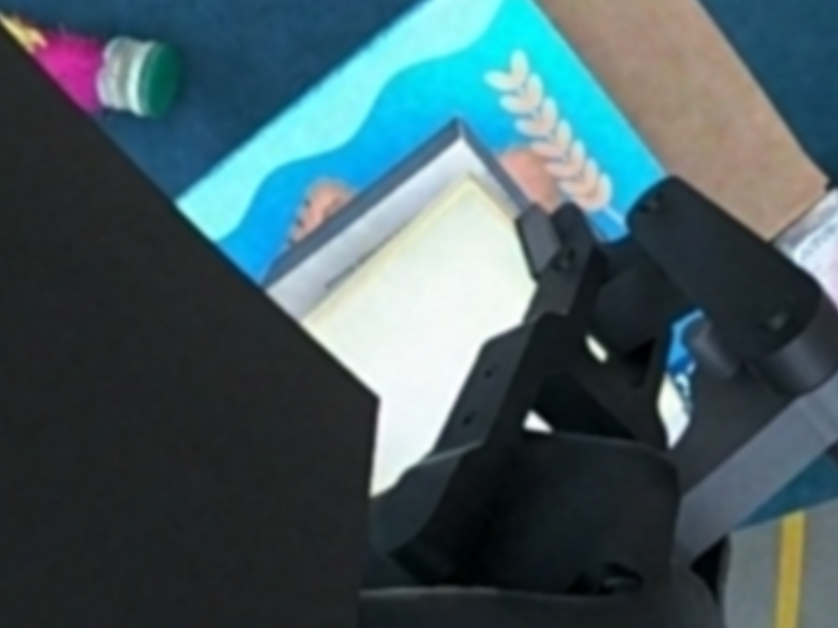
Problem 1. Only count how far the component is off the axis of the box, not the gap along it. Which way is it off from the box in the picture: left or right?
Left
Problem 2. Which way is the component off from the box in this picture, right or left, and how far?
Left, 6 mm
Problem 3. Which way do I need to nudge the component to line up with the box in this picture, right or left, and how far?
Right, 6 mm
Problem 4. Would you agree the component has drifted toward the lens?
Yes
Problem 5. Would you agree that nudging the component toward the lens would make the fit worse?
Yes
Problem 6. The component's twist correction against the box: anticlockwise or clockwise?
The twist correction is clockwise.
